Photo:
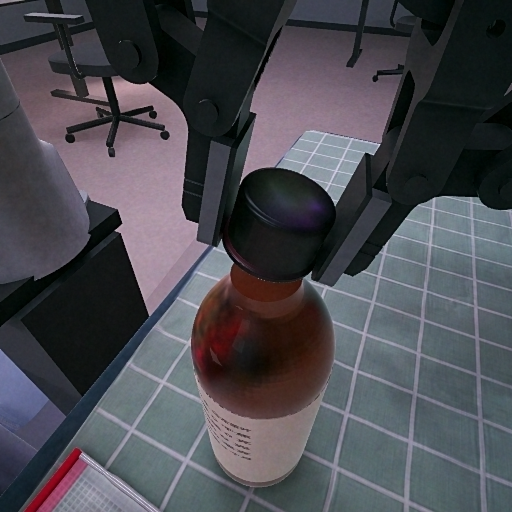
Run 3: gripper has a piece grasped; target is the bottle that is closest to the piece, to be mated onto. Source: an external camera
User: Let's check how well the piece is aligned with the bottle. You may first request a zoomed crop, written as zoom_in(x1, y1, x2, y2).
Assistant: zoom_in(180, 180, 360, 360)
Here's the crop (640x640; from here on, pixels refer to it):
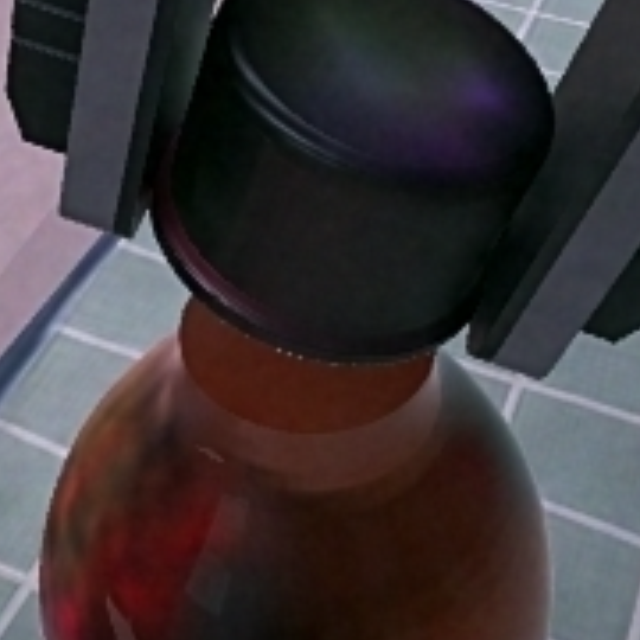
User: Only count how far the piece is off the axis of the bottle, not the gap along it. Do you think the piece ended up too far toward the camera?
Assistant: No
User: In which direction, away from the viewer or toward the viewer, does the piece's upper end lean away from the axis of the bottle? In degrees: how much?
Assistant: 3° toward
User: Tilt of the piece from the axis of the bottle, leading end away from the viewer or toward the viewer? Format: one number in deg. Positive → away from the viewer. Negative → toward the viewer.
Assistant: 3
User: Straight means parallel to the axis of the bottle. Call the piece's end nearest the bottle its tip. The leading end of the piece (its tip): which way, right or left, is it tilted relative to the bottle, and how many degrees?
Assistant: Left, 14°
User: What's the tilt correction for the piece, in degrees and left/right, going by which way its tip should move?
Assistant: 14° right
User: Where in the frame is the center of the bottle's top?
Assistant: (307, 331)
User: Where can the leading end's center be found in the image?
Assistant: (320, 225)
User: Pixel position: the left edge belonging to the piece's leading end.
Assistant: (148, 184)
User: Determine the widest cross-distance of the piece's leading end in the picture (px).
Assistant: 352
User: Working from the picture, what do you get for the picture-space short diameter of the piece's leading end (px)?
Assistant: 240
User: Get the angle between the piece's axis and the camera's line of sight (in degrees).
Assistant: 47
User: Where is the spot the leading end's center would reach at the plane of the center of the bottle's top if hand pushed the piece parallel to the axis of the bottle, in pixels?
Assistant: (314, 316)
